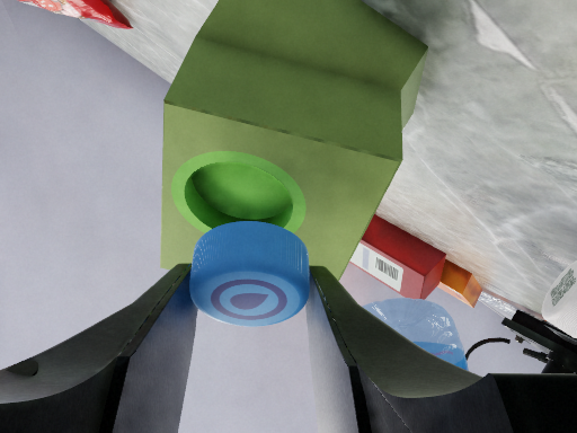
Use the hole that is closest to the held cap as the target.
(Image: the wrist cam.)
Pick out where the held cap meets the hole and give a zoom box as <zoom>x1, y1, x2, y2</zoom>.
<zoom>160, 110, 420, 370</zoom>
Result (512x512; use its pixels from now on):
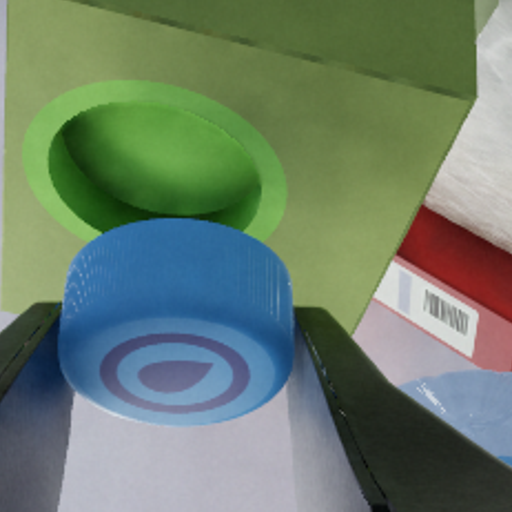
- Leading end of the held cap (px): [179, 291]

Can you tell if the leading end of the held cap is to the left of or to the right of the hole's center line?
Right

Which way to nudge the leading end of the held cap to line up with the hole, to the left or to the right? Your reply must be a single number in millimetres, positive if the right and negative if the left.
-7.7
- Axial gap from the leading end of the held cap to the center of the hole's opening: 18.7 mm
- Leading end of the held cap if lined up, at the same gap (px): [129, 276]
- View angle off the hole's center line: 49 degrees
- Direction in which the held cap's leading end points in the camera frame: [0.00, -0.75, 0.66]
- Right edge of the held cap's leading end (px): [289, 305]
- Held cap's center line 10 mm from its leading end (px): [176, 349]
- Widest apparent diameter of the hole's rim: 217 px
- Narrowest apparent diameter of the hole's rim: 144 px

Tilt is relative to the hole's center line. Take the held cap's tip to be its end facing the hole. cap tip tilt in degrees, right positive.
-7

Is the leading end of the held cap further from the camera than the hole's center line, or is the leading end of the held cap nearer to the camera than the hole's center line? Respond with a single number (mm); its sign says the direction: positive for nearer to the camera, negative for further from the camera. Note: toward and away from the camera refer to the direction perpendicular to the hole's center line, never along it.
-0.8
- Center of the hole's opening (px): [154, 182]
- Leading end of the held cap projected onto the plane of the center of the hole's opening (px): [200, 197]
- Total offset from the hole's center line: 7.7 mm
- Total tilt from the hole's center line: 8 degrees
